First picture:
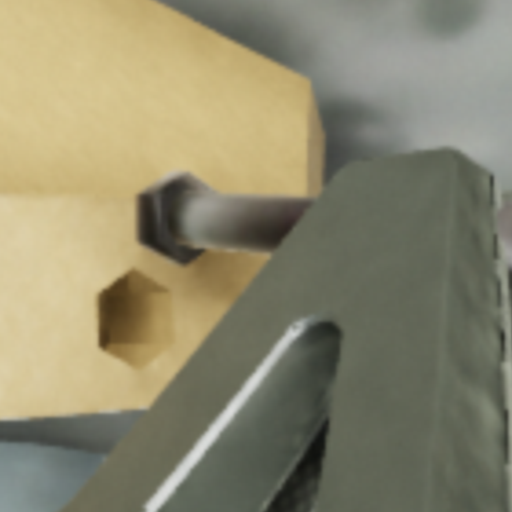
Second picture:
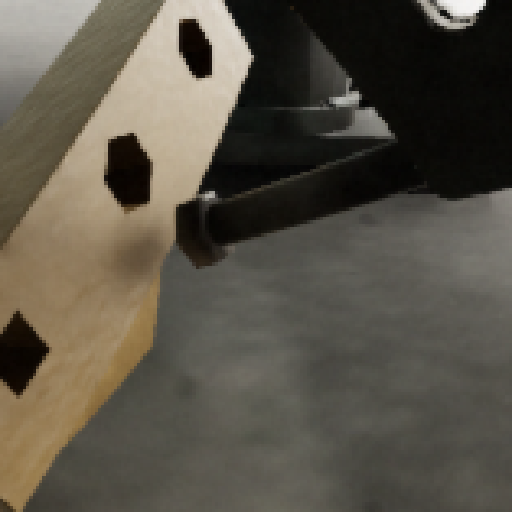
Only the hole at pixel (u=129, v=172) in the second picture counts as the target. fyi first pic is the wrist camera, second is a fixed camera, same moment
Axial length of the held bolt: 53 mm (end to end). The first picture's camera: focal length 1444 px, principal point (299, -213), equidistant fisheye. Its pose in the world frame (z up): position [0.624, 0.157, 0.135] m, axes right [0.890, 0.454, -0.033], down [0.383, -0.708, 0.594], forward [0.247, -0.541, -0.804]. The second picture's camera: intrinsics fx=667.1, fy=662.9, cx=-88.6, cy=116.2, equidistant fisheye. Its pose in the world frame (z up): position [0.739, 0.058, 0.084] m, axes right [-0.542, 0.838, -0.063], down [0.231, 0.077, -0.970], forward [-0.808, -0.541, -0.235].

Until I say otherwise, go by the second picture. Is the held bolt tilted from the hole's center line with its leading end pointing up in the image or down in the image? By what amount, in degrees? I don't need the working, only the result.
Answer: Down, 8°
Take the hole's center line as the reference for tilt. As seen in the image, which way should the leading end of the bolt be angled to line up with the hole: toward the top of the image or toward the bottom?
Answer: top
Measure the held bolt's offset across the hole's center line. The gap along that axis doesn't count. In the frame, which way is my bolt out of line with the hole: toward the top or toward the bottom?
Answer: bottom
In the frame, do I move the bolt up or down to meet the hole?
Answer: up
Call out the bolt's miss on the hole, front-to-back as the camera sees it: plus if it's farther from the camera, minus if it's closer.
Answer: +5 mm
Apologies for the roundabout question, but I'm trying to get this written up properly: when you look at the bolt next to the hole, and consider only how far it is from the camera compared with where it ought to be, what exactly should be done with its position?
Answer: Move it closer to the camera
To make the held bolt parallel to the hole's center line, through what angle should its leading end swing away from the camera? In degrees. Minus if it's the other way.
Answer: -1
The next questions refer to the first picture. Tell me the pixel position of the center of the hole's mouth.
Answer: (136, 319)
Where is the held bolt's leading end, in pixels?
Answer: (167, 217)
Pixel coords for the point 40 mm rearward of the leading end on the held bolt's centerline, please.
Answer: (448, 234)
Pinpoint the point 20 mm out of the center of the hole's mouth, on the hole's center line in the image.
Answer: (266, 313)
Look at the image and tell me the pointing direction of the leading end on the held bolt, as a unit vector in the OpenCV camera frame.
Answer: [-0.61, 0.20, 0.77]
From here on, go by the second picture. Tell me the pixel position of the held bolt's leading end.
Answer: (191, 233)
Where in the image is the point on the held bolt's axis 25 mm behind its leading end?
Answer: (375, 175)
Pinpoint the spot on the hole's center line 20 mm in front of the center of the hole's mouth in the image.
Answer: (275, 144)
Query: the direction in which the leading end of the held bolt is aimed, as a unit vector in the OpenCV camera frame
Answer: [-0.52, 0.34, 0.79]
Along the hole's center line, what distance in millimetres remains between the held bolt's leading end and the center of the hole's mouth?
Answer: 4 mm
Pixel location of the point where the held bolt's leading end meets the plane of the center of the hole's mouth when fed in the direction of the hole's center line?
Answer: (162, 236)
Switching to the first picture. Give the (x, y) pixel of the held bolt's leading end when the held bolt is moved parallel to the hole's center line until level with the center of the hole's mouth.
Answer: (141, 220)
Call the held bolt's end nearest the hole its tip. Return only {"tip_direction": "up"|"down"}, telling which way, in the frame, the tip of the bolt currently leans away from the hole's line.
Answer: {"tip_direction": "up"}
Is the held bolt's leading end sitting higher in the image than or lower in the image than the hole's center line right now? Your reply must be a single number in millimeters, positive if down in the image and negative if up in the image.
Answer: -10
